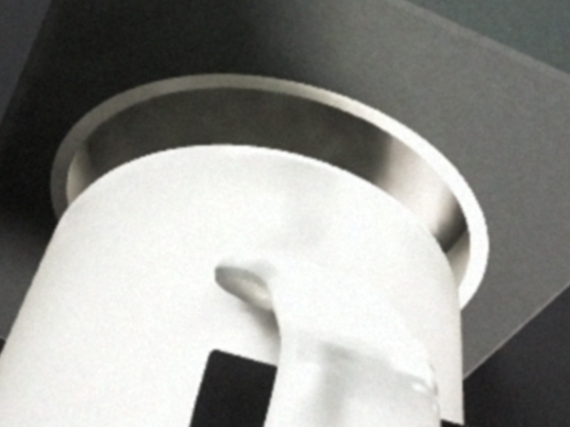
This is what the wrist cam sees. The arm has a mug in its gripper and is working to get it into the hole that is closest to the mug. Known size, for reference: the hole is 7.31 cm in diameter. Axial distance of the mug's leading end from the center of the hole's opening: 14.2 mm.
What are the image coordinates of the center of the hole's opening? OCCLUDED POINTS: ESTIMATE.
(266, 231)

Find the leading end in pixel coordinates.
(255, 285)

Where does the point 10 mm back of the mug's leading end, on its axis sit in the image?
(246, 332)

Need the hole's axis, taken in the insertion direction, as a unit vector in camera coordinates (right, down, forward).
[0.16, -0.73, 0.66]

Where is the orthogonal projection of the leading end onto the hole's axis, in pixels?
(251, 296)

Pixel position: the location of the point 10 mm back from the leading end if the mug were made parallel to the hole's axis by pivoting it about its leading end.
(244, 334)

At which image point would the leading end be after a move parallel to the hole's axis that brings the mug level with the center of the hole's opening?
(270, 220)

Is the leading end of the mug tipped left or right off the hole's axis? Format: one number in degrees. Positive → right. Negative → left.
-1

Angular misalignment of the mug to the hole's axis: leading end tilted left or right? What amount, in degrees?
left, 1 deg

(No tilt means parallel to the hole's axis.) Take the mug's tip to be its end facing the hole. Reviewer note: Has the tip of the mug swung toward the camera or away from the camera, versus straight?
The tip has swung 4° away from the camera.

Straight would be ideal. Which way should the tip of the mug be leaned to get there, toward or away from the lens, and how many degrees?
Toward the lens, 4°

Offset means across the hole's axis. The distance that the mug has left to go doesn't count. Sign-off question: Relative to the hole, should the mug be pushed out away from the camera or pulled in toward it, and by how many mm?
Out away from the camera, 3.4 mm

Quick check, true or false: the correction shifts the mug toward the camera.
False
